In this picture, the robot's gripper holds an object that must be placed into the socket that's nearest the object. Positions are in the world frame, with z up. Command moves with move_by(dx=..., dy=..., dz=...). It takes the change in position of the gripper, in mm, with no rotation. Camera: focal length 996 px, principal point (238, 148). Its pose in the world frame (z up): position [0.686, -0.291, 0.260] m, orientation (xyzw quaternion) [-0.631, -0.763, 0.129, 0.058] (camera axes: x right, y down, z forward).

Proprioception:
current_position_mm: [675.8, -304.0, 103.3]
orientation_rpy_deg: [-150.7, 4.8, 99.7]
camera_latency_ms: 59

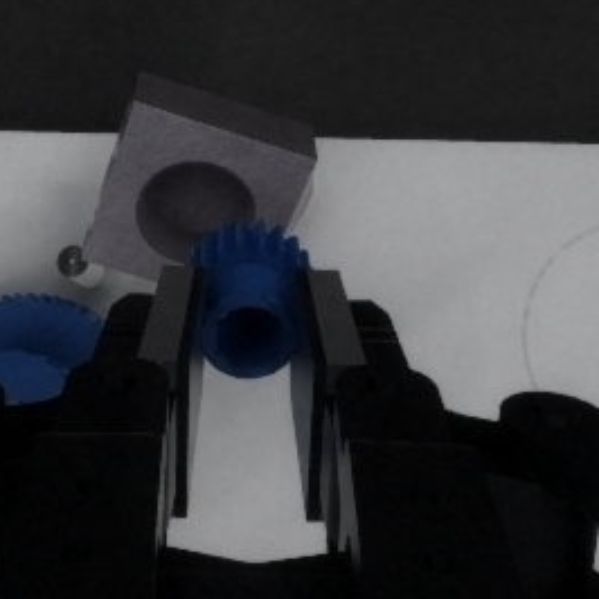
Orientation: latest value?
[-150.7, 4.8, 99.7]
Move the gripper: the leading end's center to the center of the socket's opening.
move_by(dx=-11.8, dy=-13.9, dz=-15.5)
